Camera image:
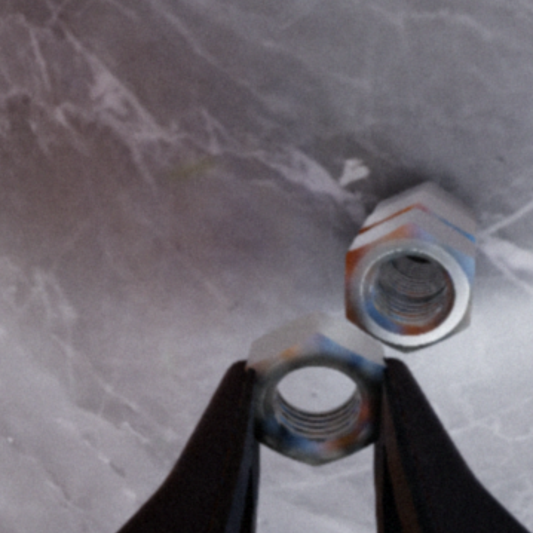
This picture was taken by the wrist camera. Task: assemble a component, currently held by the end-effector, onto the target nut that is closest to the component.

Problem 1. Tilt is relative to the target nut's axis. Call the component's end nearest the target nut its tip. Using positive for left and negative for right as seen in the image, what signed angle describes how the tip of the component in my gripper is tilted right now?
13°
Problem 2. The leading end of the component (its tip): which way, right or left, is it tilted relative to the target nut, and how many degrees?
Left, 13°
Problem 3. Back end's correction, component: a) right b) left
b
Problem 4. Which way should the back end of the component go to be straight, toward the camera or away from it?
Away from the camera, by 9°.
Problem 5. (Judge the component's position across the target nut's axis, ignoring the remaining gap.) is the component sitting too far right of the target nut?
no
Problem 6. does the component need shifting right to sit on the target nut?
yes
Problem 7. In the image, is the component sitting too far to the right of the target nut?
No
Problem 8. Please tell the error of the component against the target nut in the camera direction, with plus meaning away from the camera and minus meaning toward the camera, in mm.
+17.6 mm
